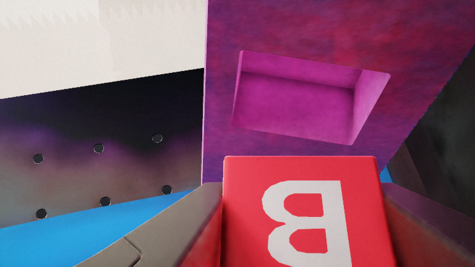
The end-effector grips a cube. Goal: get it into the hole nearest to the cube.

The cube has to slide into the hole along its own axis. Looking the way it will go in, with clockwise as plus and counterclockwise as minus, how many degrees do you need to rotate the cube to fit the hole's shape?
+5.8°

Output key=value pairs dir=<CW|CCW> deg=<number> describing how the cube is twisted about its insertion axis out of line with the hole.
dir=CCW deg=5.8

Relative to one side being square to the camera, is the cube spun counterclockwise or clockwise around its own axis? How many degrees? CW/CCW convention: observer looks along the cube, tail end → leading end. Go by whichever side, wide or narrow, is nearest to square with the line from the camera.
Clockwise, 6.2°

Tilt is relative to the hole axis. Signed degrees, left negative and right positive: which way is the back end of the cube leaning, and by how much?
+7.9°

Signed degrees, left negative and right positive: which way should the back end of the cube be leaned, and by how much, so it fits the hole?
-7.9°

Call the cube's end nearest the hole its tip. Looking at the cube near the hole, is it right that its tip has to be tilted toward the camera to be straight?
Yes

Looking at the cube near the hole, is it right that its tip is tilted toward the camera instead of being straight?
No

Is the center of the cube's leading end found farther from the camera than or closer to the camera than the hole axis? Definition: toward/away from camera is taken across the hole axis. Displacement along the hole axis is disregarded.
Farther
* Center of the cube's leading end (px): (294, 196)
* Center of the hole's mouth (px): (302, 103)
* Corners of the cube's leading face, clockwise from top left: (223, 153), (376, 154), (352, 231), (228, 230)
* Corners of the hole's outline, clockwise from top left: (240, 49), (392, 73), (351, 145), (230, 126)
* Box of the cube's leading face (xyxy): [223, 153, 376, 231]
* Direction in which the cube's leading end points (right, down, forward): [0.01, -0.76, 0.65]
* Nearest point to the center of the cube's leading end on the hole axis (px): (293, 187)
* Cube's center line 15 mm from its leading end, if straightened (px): (288, 264)
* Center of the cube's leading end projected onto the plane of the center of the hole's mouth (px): (302, 113)
